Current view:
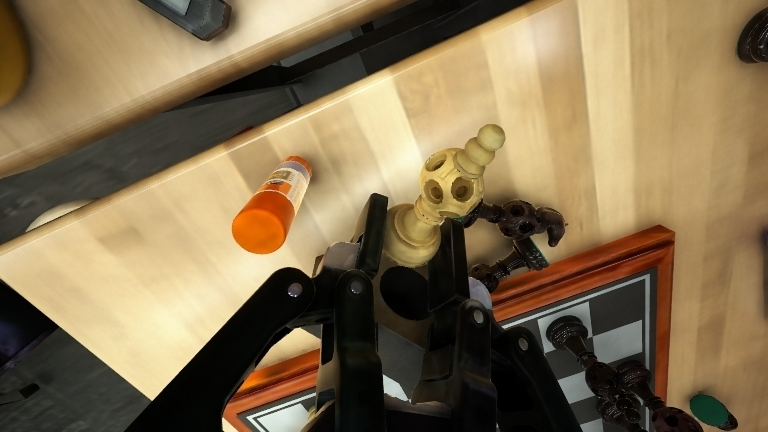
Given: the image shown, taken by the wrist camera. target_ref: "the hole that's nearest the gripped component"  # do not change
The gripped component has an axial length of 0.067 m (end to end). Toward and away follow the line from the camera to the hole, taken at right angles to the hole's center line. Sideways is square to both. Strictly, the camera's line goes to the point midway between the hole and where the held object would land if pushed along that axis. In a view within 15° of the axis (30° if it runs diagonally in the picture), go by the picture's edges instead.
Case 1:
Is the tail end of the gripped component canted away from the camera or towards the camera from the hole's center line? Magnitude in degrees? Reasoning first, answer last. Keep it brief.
If it were straight, the gripped component would be seen about 52° from end-on
It's seen about 35° from end-on
Its tail end leans 52 - 35 = 17° towards the camera, so its leading end points away from the camera
Answer: towards, 17°
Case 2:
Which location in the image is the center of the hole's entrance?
(408, 291)
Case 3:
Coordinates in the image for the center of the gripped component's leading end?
(405, 237)
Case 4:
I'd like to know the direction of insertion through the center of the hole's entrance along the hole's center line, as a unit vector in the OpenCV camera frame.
[-0.37, 0.71, 0.60]
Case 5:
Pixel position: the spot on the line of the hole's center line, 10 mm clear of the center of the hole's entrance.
(417, 279)
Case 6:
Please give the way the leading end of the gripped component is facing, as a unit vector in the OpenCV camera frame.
[-0.30, 0.50, 0.81]
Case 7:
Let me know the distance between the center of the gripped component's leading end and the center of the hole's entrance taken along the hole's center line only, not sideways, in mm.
27.8 mm
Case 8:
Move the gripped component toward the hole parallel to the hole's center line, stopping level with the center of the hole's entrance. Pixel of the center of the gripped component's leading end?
(383, 274)
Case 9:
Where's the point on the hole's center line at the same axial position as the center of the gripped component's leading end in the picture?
(434, 256)
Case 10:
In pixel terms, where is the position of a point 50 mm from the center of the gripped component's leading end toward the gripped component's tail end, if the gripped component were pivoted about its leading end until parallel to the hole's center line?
(464, 142)
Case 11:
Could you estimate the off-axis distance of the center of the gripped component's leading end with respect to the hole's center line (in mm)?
15.2 mm
